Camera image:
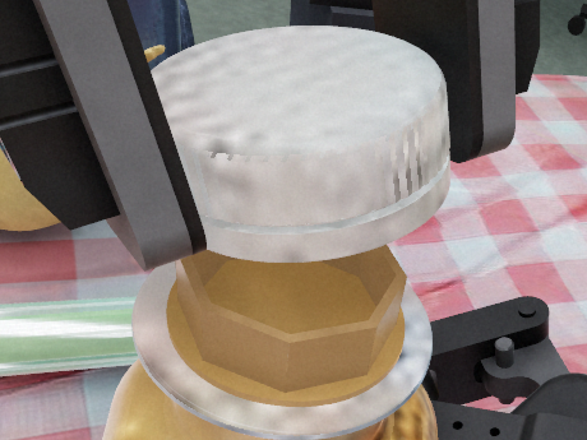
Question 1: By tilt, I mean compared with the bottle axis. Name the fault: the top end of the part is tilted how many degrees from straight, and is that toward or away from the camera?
6 degrees away from the camera

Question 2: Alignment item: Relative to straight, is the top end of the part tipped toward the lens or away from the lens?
The top end is tipped 6° away from the lens.

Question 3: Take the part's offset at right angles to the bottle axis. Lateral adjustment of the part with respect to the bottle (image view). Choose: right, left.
Left

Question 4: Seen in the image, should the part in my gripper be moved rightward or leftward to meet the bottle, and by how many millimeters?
Leftward, 1.2 mm

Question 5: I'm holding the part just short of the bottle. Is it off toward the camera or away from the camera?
It's off away from the camera.

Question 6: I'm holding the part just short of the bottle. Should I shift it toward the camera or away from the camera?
I should shift it toward the camera.

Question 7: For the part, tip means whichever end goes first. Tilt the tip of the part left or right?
Left

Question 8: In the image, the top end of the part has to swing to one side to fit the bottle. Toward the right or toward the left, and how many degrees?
Toward the right, 13°

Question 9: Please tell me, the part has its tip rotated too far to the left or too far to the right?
Too far to the right.
